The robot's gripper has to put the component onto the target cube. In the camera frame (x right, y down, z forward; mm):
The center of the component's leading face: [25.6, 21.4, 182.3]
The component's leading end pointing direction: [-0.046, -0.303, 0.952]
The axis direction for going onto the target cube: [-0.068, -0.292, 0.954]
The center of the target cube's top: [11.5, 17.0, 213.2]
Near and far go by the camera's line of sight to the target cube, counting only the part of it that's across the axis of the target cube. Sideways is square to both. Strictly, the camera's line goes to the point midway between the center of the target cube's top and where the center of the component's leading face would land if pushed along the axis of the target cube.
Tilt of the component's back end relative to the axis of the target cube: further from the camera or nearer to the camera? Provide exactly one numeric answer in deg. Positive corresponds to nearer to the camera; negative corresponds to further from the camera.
0
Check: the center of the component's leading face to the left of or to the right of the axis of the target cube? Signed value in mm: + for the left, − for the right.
-12.9
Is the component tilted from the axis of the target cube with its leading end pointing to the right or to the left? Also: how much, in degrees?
1 degree right
